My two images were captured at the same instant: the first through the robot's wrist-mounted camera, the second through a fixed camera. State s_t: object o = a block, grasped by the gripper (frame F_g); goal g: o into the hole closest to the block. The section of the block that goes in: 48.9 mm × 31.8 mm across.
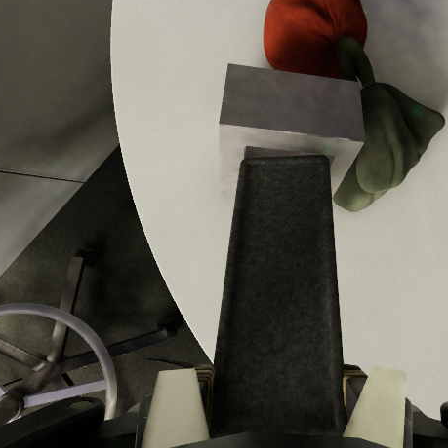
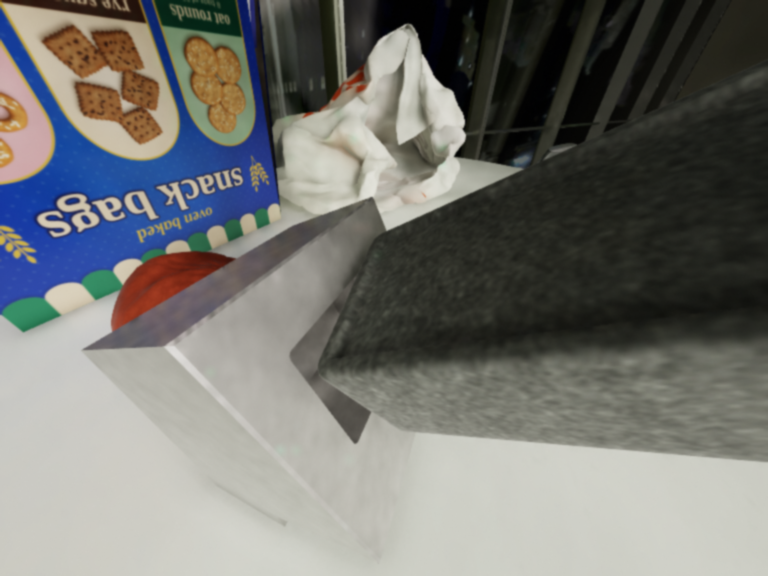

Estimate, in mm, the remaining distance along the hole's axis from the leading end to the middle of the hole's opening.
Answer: 6.0 mm
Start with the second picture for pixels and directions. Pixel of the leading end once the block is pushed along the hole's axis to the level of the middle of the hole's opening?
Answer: (364, 325)
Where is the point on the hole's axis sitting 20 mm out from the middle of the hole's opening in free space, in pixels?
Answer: (429, 330)
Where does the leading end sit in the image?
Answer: (381, 324)
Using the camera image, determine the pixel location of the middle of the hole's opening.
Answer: (368, 333)
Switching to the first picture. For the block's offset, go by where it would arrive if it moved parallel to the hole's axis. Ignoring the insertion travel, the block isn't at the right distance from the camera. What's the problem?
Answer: It's too close to the camera.
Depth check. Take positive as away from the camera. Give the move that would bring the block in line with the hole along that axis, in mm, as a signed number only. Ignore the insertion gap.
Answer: +3.3
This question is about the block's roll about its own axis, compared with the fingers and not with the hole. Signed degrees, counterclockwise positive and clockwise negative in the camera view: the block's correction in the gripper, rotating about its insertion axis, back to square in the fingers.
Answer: -6°
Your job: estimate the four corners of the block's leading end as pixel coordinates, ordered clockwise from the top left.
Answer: (243, 156), (326, 153), (326, 187), (252, 189)
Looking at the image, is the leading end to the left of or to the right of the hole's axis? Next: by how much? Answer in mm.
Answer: right, 0.5 mm
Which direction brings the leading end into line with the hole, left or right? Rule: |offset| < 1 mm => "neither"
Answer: neither
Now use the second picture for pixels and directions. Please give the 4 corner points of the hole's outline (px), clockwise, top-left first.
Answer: (378, 248), (410, 322), (355, 448), (287, 355)
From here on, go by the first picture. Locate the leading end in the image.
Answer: (287, 172)
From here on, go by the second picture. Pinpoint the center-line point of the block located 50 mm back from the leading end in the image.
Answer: (593, 282)
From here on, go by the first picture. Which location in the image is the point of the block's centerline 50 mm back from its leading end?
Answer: (285, 252)
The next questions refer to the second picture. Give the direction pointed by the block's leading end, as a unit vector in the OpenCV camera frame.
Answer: [-0.79, 0.23, 0.56]
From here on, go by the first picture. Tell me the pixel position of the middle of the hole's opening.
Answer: (286, 166)
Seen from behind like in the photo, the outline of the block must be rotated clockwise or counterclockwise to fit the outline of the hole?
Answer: clockwise
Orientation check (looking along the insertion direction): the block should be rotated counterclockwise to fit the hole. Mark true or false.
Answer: False
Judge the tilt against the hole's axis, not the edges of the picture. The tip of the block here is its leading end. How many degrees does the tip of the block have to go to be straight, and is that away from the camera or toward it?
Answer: 8°, toward the camera
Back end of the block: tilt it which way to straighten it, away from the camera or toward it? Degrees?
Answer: Away from the camera, 8°
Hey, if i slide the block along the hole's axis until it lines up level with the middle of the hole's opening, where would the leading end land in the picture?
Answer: (287, 163)
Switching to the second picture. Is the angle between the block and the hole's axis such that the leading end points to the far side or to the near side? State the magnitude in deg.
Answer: far side, 6°
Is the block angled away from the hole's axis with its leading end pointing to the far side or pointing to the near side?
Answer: far side
